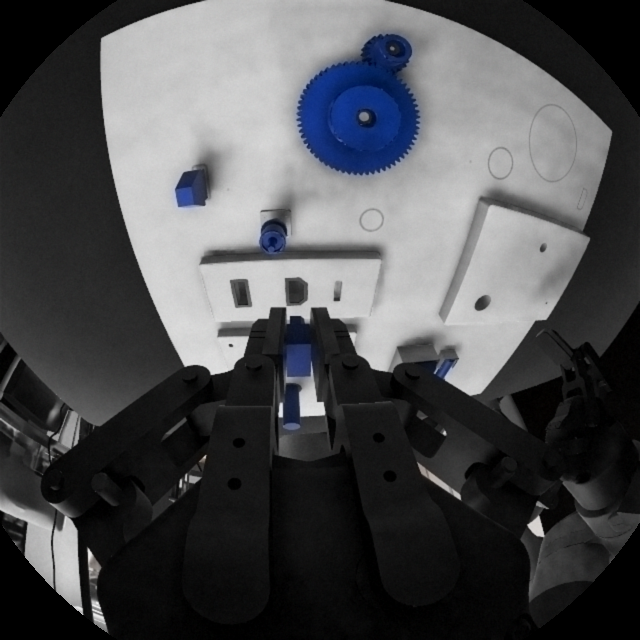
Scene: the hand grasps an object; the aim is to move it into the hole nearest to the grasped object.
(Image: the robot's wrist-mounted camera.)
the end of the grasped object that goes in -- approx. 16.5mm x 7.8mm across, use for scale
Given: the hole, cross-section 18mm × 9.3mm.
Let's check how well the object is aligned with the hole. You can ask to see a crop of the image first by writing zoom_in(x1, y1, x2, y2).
zoom_in(210, 220, 380, 390)
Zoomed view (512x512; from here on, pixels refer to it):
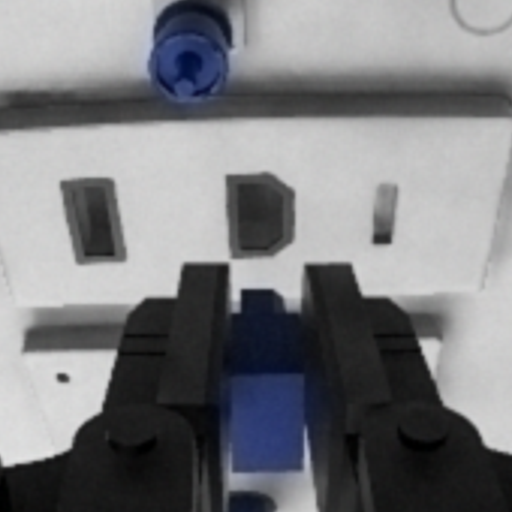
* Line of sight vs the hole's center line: 37°

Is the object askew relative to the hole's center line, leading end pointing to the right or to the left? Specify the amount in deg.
1° left

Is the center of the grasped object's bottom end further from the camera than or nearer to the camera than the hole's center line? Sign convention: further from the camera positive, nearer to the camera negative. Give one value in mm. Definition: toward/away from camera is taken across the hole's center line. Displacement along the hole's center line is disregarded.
-3.8

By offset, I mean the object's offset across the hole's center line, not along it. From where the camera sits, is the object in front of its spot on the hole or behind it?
in front
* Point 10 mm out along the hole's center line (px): (262, 246)
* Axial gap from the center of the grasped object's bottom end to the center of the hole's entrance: 37.5 mm
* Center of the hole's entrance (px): (261, 217)
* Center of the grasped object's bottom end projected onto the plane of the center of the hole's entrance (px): (258, 204)

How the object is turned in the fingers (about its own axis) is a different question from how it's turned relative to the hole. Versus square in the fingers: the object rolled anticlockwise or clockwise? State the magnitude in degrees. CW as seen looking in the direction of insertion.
0°
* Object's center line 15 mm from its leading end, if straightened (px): (264, 390)

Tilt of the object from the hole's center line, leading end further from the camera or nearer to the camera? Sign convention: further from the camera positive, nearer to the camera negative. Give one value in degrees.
8
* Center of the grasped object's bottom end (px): (261, 326)
